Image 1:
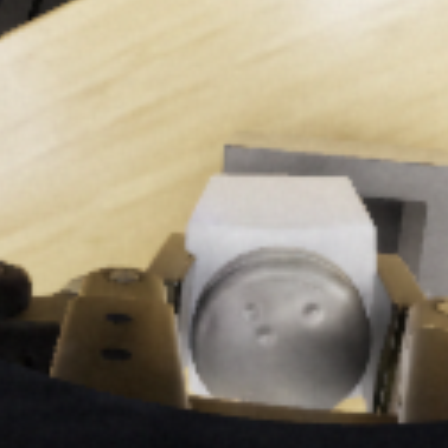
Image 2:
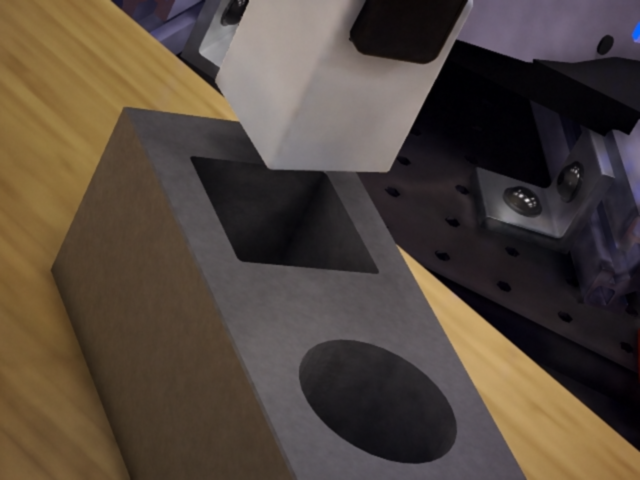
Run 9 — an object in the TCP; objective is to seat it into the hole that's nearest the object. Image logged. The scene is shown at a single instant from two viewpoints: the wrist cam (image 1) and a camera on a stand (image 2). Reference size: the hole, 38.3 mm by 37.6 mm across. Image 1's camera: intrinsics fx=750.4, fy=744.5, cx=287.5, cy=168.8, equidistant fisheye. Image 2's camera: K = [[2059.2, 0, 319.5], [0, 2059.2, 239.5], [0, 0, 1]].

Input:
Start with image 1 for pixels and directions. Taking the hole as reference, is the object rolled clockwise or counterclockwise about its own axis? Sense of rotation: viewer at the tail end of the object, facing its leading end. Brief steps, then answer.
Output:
Across its leading end, its midline runs from [210, 242] to [347, 244]
Matched to the hole, that would run from [210, 237] to [346, 249]
So it's rolled about 5° counterclockwise
Answer: counterclockwise
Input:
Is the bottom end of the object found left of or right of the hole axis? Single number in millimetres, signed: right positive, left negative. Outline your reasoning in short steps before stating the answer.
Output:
Leading end at [278, 243], hole at [350, 265]
Gap along the axis ≈ 11.7 mm
Pushed straight in, it lands at [278, 233]
Its miss has a component of 71.8 px left
Scale that way ≈ 3.78 px/mm
Offset = 71.8 / 3.78 = 19.0 mm
Answer: -19.0
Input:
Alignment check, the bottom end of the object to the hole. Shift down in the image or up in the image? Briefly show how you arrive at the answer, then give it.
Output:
Leading end at [278, 243], hole at [350, 265]
Gap along the axis ≈ 11.7 mm
Pushed straight in, it lands at [278, 233]
Its miss has a component of 32.4 px up in the image
Scale that way ≈ 3.65 px/mm
Offset = 32.4 / 3.65 = 8.9 mm
Answer: down
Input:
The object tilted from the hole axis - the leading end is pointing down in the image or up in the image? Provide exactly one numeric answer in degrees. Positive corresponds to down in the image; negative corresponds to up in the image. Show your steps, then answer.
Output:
Leading end at [278, 243]
50 mm back along its center line: [279, 313]
If it were straight, that would be at [279, 303]
The difference has a component of 10.2 px down in the image
At about 5.13 px/mm, that's 10.2 / 5.13 = 2.0 mm
Its tail end leans asin(2.0 / 50) = 2° that way, so its leading end points up in the image
Answer: -2
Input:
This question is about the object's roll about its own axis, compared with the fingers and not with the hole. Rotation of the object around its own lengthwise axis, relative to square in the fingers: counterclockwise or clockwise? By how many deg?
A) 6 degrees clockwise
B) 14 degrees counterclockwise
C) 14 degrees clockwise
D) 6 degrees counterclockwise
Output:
D
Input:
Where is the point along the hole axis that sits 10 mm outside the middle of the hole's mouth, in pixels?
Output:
[354, 275]
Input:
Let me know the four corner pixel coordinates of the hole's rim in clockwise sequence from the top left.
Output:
[286, 188], [428, 201], [409, 337], [273, 326]
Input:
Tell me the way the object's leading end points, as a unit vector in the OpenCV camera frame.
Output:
[-0.01, -0.16, 0.99]
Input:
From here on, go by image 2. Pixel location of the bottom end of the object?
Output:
[301, 127]
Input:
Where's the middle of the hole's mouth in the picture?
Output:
[284, 214]
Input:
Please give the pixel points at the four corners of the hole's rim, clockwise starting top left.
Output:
[188, 155], [325, 171], [380, 274], [238, 261]
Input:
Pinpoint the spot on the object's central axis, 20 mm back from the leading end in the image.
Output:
[331, 61]
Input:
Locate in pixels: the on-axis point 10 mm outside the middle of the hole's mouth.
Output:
[301, 182]
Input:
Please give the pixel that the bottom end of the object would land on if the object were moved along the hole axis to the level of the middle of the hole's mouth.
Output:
[282, 164]
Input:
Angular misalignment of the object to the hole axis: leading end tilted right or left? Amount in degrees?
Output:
2 degrees right
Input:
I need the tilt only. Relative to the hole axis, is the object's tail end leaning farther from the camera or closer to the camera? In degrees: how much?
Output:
2 degrees closer
